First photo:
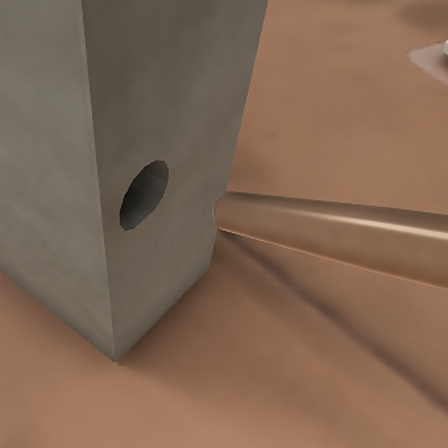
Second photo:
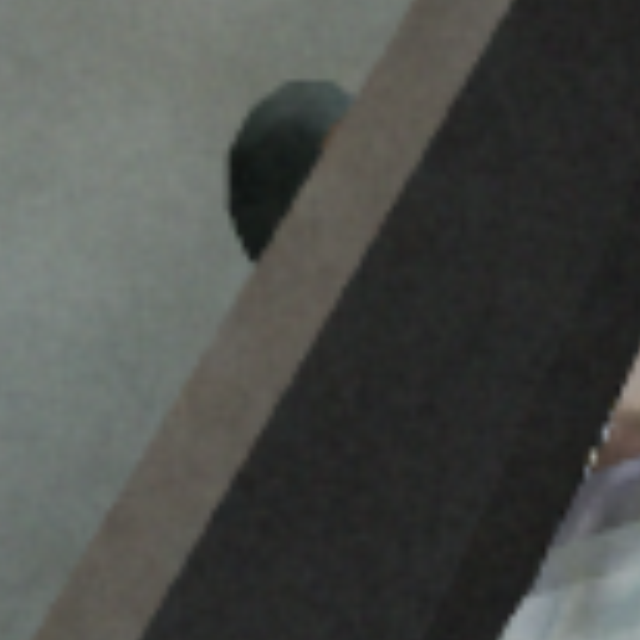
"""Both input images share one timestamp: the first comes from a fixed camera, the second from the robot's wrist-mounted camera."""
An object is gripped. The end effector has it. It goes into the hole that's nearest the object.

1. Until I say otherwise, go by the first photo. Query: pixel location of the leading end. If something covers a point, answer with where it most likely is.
(217, 208)
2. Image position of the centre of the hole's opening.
(145, 195)
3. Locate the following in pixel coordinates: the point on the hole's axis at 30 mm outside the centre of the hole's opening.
(320, 289)
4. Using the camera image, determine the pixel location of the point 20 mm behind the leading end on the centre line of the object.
(371, 237)
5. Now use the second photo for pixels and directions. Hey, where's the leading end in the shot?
(368, 163)
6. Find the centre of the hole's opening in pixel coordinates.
(330, 192)
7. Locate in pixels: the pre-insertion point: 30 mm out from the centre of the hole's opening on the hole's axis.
(567, 16)
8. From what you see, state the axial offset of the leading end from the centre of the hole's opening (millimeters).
12.4 mm
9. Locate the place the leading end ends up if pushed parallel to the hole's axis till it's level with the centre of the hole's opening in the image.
(283, 227)
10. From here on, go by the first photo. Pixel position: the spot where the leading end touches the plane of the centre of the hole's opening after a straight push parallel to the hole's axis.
(151, 176)
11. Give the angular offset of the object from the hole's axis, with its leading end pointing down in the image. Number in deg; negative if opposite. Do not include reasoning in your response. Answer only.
14
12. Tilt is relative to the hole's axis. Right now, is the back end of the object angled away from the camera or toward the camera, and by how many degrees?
Toward the camera, 12 degrees
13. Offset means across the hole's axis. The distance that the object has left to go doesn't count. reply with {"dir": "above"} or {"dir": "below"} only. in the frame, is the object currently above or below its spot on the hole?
{"dir": "above"}
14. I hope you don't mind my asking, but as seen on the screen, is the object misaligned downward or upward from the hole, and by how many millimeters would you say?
Upward, 3.3 mm
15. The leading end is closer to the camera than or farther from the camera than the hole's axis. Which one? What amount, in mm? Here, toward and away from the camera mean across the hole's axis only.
Closer, 1.5 mm
